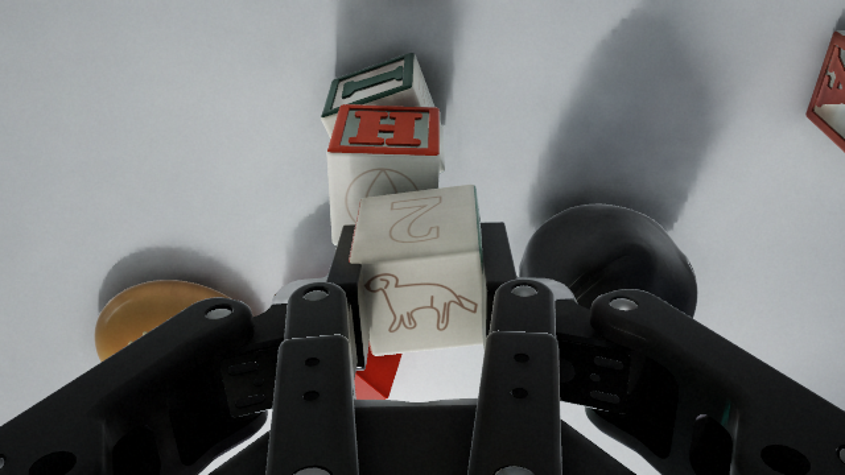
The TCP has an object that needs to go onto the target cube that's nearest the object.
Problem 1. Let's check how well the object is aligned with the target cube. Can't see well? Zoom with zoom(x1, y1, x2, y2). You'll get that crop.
zoom(300, 40, 640, 380)
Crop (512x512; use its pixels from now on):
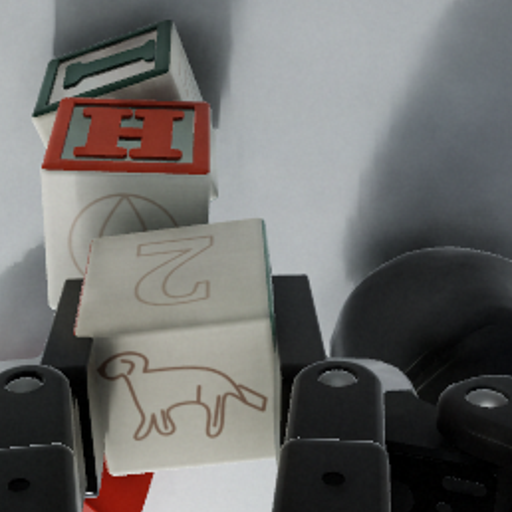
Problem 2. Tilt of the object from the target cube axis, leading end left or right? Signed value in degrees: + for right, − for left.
0
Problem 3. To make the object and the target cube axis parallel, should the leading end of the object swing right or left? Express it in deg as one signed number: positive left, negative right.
0
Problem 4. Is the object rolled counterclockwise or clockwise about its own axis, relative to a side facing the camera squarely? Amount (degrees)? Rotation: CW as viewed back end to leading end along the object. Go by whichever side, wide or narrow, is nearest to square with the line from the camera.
10° counterclockwise
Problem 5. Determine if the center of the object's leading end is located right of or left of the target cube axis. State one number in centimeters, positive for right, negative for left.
1.21
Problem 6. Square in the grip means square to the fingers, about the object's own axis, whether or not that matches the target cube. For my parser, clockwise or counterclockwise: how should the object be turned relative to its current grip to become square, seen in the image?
clockwise
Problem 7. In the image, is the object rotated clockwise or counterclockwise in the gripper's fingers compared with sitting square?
counterclockwise
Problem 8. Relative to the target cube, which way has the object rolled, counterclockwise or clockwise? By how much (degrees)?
10° counterclockwise
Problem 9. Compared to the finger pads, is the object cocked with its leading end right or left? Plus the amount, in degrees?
0°
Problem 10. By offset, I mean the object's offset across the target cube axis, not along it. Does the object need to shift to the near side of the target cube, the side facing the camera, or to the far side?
near
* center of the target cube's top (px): x=125, y=245
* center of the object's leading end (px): x=189, y=295
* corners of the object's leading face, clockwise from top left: x=89, y=236, x=264, y=213, x=282, y=350, x=120, y=369
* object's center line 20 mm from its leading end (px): x=187, y=360
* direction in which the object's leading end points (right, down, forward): [0.02, -0.54, 0.84]
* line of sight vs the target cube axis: 32°
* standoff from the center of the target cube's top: 0.38 cm
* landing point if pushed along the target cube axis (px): x=189, y=283
